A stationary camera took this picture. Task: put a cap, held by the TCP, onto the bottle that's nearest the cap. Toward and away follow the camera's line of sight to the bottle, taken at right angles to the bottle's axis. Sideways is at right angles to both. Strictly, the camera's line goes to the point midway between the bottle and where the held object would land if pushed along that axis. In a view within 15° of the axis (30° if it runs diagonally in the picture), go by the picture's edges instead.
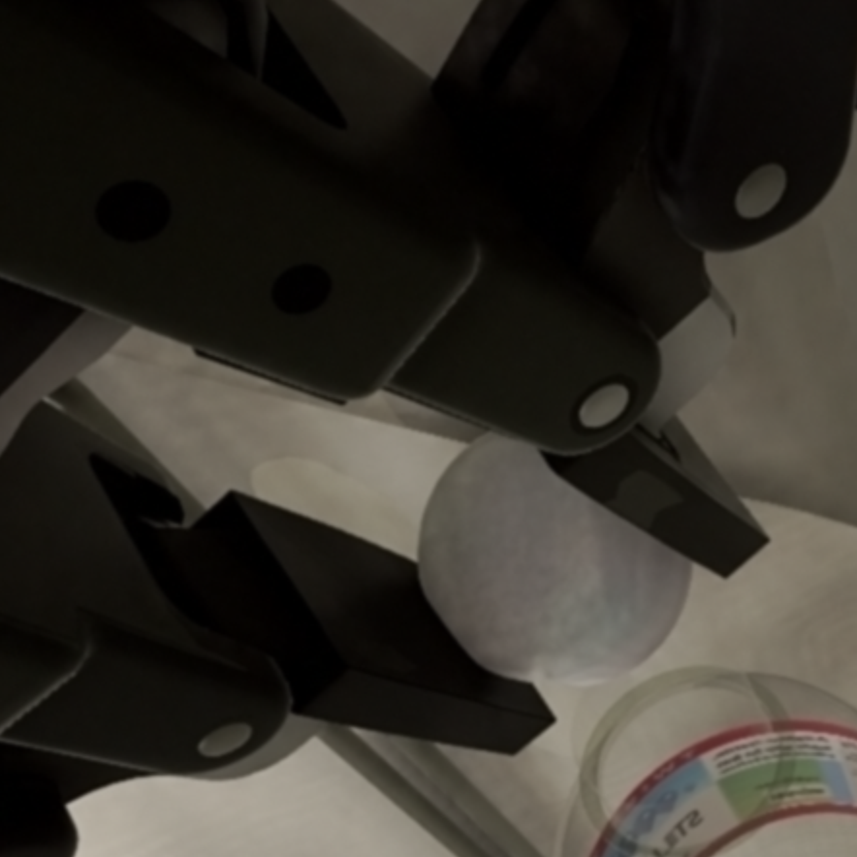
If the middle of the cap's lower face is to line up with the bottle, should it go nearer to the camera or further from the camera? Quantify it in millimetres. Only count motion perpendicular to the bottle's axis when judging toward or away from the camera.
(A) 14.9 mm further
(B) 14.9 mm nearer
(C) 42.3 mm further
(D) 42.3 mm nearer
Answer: B
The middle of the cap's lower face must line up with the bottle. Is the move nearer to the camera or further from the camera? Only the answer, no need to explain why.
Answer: nearer
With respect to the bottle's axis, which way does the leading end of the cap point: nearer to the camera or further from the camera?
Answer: further
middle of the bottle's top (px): [661, 718]
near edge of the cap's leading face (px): [651, 657]
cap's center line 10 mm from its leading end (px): [536, 549]
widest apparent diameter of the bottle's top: 192 px
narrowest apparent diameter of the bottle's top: 156 px
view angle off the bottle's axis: 35.3°
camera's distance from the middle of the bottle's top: 14.2 cm
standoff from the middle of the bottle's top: 13.8 mm
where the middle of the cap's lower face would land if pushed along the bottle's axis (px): [616, 630]
